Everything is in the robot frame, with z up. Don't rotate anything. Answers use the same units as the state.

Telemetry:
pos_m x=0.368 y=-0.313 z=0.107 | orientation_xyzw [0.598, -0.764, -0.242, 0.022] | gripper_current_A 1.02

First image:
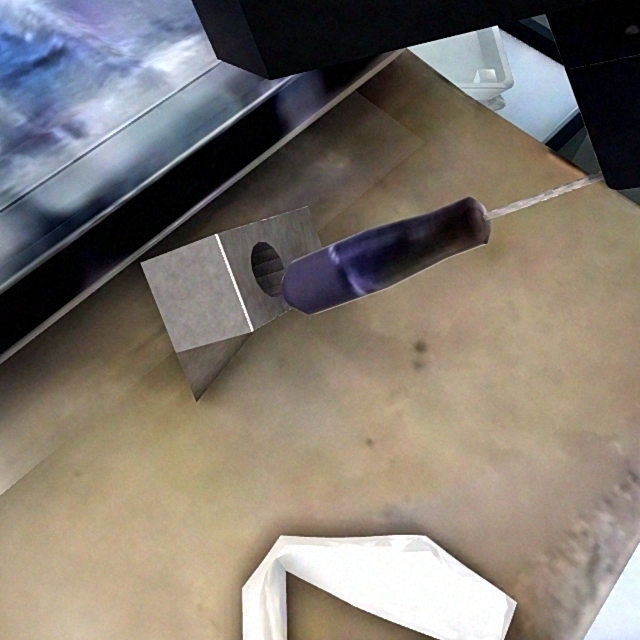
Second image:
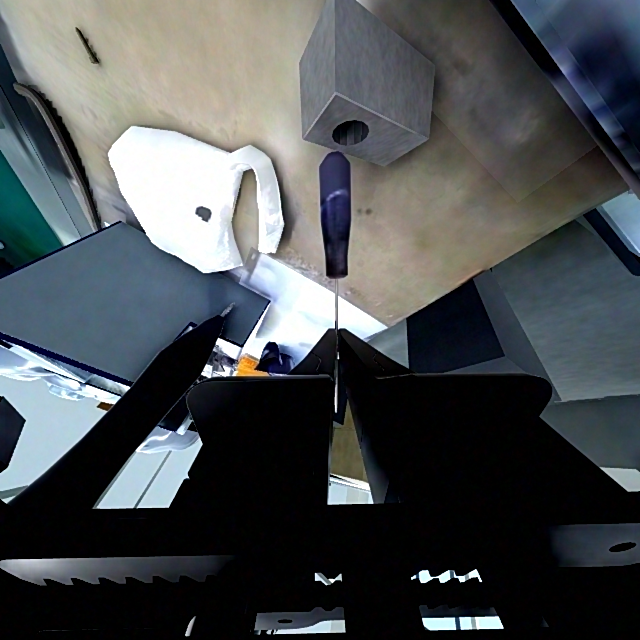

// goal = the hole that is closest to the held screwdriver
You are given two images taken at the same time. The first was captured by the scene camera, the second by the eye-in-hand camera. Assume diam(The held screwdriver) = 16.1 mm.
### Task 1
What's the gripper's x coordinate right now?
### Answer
0.368

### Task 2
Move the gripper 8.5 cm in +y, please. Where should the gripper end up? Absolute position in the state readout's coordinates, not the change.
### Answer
x=0.368 y=-0.228 z=0.107
